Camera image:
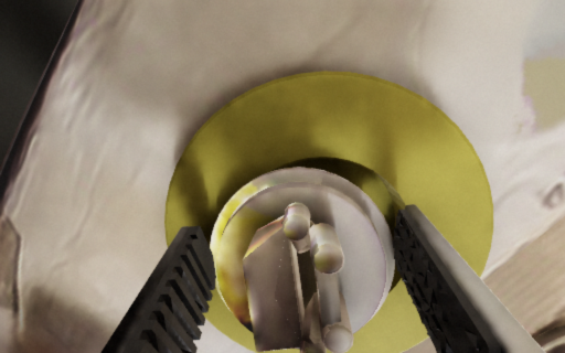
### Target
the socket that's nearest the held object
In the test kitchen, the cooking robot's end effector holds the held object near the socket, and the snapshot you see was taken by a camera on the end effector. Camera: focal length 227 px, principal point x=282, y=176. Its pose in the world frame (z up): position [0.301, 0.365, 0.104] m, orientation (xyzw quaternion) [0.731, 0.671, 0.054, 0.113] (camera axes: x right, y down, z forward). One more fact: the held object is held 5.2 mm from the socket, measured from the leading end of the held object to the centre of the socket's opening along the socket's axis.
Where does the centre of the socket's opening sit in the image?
x=319, y=245
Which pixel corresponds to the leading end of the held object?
x=299, y=255
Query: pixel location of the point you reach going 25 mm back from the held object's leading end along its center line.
x=297, y=295
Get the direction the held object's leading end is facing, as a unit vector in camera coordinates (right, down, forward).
[0.09, -0.10, 0.99]
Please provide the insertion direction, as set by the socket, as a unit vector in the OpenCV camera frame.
[0.07, -0.24, 0.97]
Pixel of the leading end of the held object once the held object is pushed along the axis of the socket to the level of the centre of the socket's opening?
x=299, y=247
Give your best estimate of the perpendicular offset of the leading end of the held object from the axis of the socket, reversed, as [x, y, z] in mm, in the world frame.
[-0.6, 8.4, 0.0]
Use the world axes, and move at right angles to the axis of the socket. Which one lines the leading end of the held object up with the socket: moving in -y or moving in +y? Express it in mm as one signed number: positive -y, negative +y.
-8.4
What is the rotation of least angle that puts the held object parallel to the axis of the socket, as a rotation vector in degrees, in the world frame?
[0, 8, 0]
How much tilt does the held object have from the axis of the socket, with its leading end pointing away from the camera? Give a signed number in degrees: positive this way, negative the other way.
8
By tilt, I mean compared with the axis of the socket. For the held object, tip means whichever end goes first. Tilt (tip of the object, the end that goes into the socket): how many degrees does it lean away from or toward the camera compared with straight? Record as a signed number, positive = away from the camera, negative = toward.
8°
